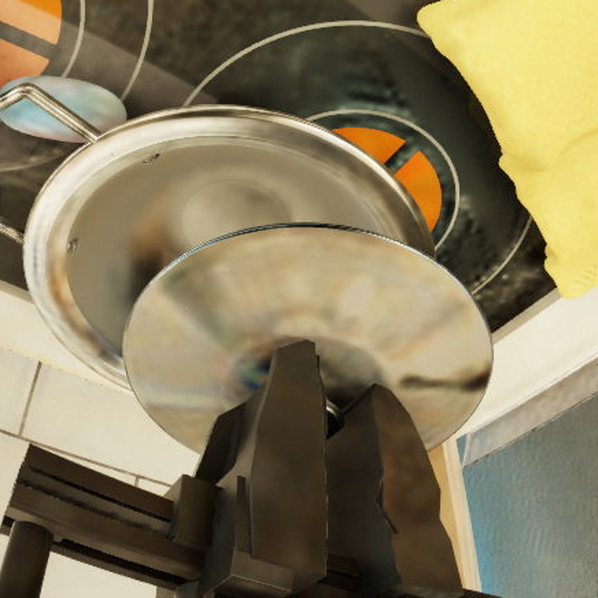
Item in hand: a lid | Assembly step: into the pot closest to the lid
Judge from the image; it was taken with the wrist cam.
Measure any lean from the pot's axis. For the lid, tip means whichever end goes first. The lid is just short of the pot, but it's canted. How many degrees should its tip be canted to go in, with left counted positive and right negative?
+3°

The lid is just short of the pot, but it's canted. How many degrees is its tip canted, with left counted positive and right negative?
-3°

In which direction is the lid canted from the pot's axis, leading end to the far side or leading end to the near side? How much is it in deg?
far side, 5 degrees

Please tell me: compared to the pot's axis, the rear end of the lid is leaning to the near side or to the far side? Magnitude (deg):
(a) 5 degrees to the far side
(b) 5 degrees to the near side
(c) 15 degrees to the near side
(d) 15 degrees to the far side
b

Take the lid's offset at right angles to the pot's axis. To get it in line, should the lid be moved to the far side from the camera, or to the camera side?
To the camera side, 1.8 mm.

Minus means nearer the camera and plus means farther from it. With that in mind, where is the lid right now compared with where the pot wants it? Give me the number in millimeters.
+1.8 mm

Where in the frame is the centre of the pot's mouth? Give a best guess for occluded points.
(225, 302)

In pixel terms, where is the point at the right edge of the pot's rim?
(403, 311)

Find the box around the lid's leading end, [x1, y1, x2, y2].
[123, 221, 492, 478]

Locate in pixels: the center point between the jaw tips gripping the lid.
(305, 400)

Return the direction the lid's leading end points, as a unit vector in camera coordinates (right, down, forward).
[-0.01, -0.75, 0.66]

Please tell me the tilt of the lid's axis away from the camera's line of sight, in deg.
49 degrees

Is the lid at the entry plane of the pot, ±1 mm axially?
no

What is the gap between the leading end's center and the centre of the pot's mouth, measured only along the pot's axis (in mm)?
21.9 mm

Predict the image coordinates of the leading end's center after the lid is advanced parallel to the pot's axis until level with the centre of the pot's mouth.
(305, 310)
